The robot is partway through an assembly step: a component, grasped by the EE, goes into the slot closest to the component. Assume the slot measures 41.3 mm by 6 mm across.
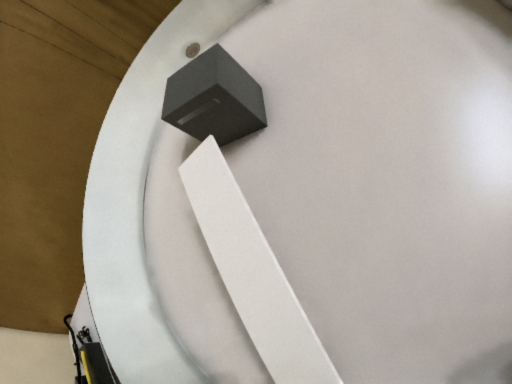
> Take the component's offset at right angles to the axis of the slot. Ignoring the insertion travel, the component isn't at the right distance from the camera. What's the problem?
It's too close to the camera.
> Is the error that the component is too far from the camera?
No
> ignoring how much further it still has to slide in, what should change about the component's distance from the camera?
make it farther
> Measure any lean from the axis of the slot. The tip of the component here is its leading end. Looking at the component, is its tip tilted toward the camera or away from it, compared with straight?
away
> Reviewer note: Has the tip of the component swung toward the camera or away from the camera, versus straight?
The tip has swung 11° away from the camera.
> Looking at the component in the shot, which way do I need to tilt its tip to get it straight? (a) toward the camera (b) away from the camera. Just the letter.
a
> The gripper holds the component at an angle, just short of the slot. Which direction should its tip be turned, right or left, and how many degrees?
Right, 18 degrees
